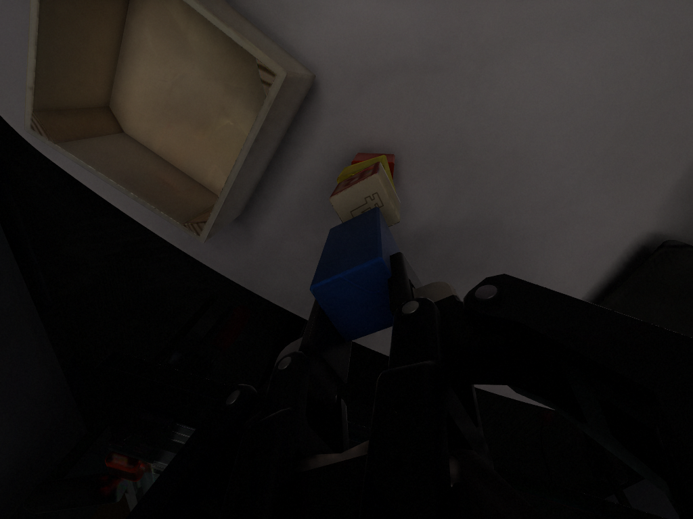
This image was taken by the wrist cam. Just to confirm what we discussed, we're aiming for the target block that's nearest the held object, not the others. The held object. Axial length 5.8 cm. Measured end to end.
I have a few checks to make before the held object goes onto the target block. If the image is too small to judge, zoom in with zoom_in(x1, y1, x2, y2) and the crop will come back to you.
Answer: zoom_in(290, 130, 490, 330)
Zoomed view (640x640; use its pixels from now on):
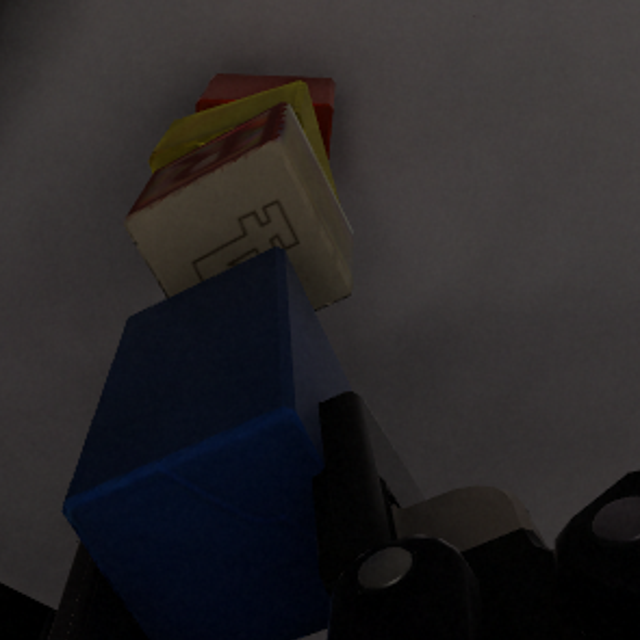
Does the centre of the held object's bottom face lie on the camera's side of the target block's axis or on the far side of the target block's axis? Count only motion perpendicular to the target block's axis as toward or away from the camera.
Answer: Far side
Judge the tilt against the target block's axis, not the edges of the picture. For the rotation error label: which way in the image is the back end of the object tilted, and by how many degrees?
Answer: Right, 4°
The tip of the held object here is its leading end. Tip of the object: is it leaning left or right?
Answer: Left.
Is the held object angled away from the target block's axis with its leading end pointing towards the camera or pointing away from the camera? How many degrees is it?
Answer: Away, 4 deg
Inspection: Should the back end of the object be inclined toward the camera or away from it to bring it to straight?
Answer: The back end should be inclined 4° away from the camera.
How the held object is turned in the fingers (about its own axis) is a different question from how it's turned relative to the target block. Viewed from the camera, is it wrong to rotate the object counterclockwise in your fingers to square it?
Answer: No
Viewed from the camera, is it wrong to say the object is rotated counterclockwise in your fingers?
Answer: Yes
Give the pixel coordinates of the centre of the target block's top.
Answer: [237, 258]
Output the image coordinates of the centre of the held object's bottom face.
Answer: [239, 355]
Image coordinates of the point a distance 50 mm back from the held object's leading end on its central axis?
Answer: [230, 519]
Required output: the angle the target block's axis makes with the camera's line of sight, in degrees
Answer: 22 deg
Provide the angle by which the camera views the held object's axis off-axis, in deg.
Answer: 24 deg
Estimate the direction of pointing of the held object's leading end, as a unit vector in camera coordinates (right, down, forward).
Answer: [0.08, -0.46, 0.89]
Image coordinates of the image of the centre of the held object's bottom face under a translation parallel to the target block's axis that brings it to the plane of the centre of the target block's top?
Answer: [243, 336]
